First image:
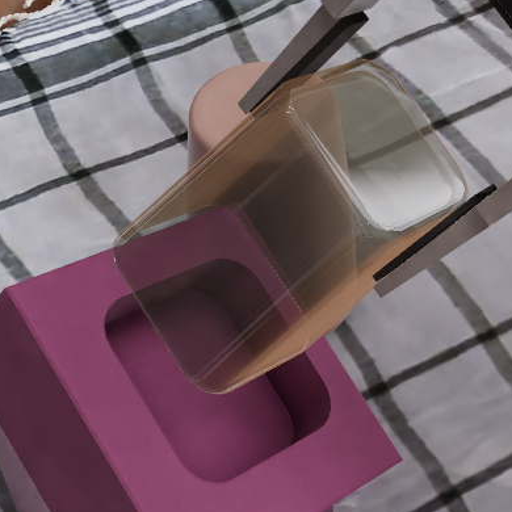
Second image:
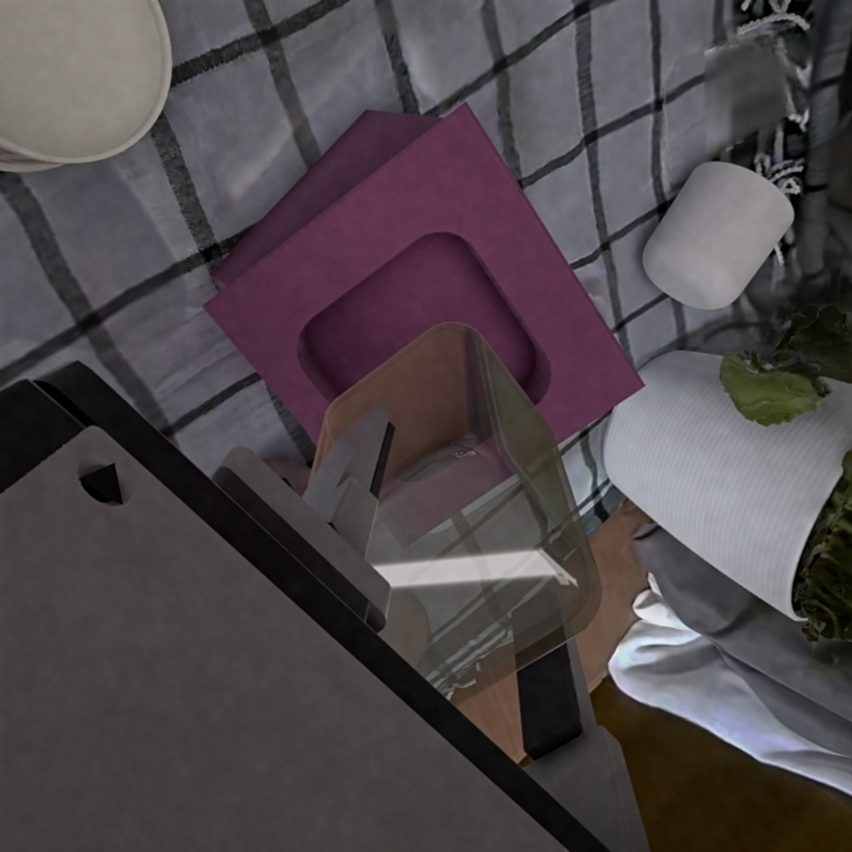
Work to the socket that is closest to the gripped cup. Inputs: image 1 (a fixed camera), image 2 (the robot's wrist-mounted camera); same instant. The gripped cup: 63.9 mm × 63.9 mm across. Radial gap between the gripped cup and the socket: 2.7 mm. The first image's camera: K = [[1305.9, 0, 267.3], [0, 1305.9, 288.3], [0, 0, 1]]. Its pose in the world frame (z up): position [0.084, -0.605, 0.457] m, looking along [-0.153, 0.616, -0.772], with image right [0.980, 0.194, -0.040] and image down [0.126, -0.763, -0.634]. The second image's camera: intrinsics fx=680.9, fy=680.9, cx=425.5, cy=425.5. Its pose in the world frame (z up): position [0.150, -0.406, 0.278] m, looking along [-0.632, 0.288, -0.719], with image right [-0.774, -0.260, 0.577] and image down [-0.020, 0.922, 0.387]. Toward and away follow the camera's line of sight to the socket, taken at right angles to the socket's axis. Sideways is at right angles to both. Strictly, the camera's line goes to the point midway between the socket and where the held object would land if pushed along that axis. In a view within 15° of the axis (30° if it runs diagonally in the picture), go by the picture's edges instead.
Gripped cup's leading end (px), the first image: [214, 293]
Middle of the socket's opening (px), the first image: [221, 364]
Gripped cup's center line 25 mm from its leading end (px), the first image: [255, 256]
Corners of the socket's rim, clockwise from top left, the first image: [88, 310], [239, 248], [344, 414], [201, 496]
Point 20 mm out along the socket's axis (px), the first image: [251, 338]
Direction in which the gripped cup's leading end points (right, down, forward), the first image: [-0.55, 0.48, 0.68]
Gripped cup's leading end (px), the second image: [439, 435]
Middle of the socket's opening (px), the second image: [426, 364]
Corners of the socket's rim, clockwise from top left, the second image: [279, 342], [451, 213], [566, 384], [404, 496]
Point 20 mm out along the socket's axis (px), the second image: [429, 378]
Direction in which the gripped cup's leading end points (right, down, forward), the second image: [0.00, -0.35, 0.94]
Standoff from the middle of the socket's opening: 3.8 mm
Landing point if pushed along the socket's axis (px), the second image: [439, 432]
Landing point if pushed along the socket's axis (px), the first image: [209, 298]

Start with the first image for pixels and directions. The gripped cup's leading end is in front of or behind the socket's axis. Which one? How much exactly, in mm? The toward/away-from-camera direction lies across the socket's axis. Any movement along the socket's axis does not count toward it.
15.6 mm behind

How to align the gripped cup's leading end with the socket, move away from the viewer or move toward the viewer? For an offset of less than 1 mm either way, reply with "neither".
Toward

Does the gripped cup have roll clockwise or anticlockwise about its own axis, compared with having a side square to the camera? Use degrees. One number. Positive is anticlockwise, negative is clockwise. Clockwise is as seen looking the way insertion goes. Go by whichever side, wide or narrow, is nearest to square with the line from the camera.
-13

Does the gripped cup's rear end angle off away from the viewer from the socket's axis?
Yes

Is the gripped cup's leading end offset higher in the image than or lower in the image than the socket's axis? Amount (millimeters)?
19.2 mm higher

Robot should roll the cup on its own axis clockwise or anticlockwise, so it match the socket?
clockwise

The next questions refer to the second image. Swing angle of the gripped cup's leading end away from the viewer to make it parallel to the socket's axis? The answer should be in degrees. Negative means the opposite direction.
2
